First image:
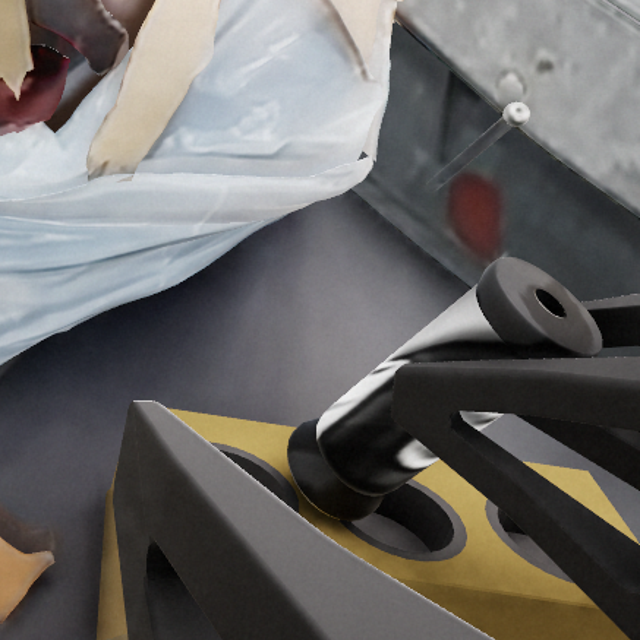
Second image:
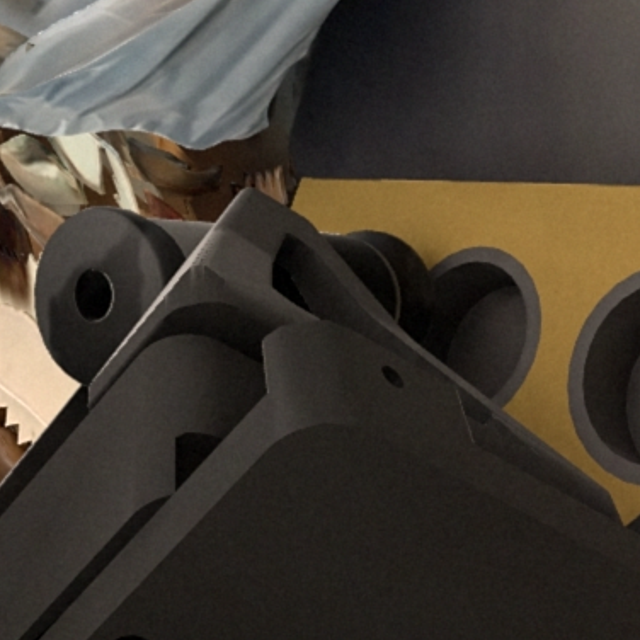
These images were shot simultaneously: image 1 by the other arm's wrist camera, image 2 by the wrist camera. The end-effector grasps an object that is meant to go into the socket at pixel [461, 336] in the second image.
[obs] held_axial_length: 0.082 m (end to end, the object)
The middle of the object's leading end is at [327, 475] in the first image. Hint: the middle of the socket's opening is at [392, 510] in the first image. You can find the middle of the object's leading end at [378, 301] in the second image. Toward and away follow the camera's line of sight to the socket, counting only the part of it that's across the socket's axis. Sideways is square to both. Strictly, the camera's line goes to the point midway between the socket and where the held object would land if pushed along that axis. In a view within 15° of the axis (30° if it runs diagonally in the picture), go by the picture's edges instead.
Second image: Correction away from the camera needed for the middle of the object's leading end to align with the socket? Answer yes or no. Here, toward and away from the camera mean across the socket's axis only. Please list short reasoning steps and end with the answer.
The second image: leading end at [378, 301], socket at [461, 336]
The first image: leading end at [327, 475], socket at [392, 510]
Let g be the gap along the axis, d the offset away from the second image's camera, and s the offset downward in the second image
s ≈ 1.5 mm
In the second image it looks 18.5 mm out along the axis: 0.7 g + 0.72 d = 18.5
In the first image it looks 1.4 mm out along the axis: 0.83 g - 0.16 d - 0.54 s = 1.4
Solving: g = 6.4 mm, d = 19.5 mm
Final answer: no
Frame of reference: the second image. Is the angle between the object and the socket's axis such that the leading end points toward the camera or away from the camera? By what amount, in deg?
away, 20°
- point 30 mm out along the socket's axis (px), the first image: [430, 424]
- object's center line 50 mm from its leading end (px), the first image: [453, 379]
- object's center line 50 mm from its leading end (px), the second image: [227, 298]
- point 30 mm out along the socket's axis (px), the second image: [358, 282]
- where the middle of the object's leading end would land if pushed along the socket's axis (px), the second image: [398, 312]
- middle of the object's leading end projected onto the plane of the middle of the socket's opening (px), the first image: [320, 493]
